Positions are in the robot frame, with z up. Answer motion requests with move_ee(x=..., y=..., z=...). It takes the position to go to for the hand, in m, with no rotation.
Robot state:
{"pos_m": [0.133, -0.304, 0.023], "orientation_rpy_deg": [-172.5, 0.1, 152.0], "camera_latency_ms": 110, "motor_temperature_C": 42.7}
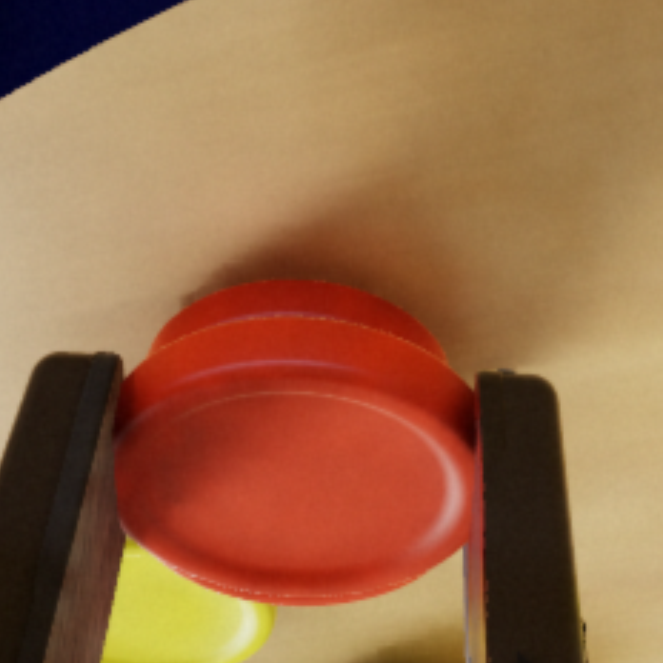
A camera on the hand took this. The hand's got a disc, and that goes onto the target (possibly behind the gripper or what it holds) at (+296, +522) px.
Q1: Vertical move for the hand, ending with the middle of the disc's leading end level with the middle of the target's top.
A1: move_ee(x=0.133, y=-0.304, z=0.019)
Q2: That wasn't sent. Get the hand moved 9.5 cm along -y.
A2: move_ee(x=0.133, y=-0.399, z=0.023)
